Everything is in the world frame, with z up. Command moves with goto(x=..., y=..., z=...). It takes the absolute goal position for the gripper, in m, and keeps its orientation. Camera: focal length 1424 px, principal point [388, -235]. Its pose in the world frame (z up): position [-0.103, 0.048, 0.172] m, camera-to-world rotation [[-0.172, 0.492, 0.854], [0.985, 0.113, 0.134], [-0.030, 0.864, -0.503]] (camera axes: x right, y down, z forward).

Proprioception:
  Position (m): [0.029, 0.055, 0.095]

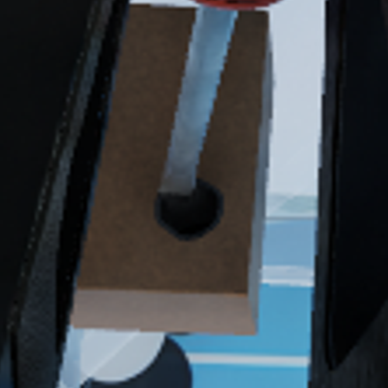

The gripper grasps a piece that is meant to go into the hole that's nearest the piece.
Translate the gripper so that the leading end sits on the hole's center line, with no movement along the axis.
goto(x=0.029, y=0.058, z=0.096)
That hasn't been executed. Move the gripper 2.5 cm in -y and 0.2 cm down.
goto(x=0.029, y=0.030, z=0.093)
